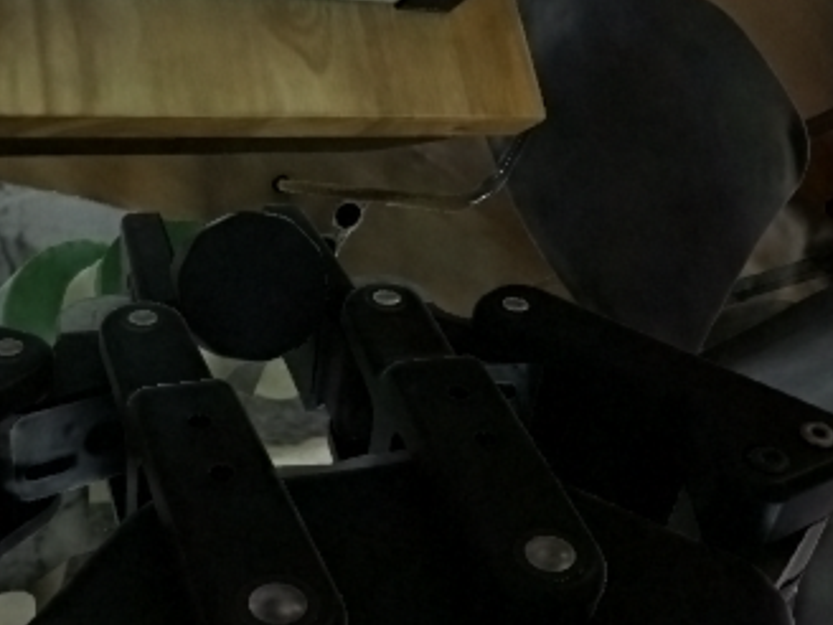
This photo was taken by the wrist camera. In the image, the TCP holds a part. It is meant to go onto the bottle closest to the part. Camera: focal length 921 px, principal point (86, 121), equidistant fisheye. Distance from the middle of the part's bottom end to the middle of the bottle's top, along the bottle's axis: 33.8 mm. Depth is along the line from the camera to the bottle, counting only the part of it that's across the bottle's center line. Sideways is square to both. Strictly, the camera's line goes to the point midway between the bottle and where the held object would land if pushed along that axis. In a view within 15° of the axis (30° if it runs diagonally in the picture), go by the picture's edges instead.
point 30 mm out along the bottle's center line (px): (252, 235)
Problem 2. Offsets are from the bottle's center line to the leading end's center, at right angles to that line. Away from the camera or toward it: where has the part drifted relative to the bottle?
Toward it
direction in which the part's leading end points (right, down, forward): [-0.02, 0.16, 0.99]
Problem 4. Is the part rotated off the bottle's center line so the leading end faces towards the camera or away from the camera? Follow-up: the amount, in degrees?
17° away
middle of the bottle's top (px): (189, 269)
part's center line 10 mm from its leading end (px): (247, 288)
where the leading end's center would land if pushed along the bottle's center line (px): (166, 316)
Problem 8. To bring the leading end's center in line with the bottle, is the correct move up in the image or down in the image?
up
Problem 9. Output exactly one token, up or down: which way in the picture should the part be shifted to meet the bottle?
up
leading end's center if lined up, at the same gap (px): (261, 230)
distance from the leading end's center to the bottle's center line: 11 mm
